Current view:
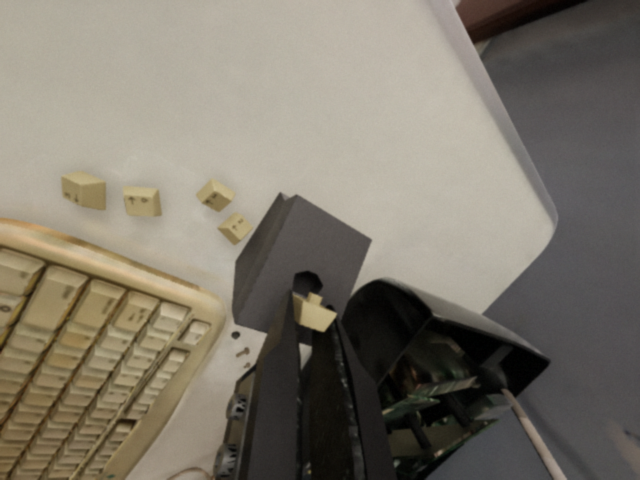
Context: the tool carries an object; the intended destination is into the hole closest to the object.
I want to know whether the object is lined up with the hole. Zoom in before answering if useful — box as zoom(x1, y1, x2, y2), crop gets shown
zoom(250, 260, 350, 360)
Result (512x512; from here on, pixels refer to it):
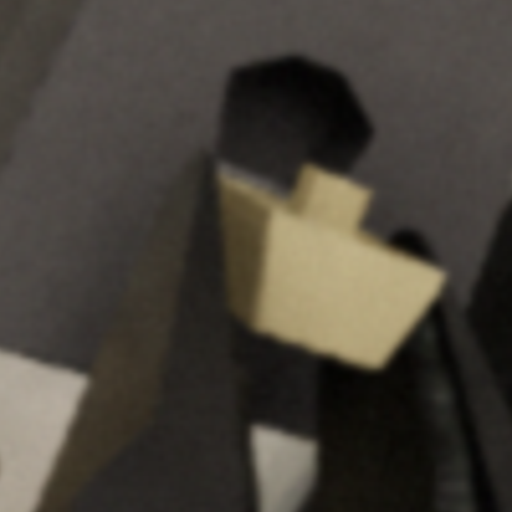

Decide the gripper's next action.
Shift the object 0.0078 m right and 0.0056 m toward the top of the picture. Then guide it straight in.
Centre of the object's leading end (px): [272, 223]
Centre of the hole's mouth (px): [294, 126]
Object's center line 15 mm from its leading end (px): [342, 270]
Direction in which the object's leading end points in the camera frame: [-0.44, 0.01, 0.90]
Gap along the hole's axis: 0.0139 m
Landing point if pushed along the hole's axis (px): [224, 187]
